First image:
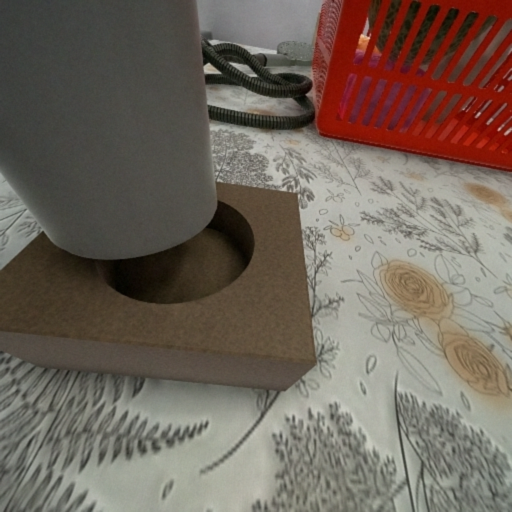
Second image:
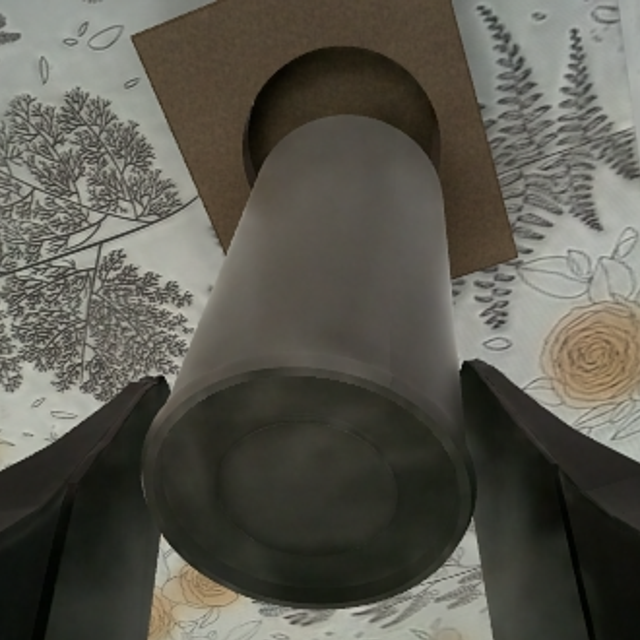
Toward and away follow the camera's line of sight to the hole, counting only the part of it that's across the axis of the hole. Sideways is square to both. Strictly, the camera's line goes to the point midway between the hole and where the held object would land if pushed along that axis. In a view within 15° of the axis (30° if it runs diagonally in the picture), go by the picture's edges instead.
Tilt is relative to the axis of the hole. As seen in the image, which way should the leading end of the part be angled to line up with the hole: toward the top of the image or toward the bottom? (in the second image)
bottom

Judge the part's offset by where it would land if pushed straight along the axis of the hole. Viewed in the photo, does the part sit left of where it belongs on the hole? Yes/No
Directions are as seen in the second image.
No

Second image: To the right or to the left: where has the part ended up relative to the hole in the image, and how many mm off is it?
To the right, 2 mm

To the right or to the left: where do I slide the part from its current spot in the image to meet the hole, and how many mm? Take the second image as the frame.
To the left, 2 mm

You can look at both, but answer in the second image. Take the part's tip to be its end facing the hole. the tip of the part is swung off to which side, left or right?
right

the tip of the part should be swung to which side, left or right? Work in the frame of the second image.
left

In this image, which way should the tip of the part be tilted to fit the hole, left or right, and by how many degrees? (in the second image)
Left, 5 degrees

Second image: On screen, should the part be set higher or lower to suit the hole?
higher
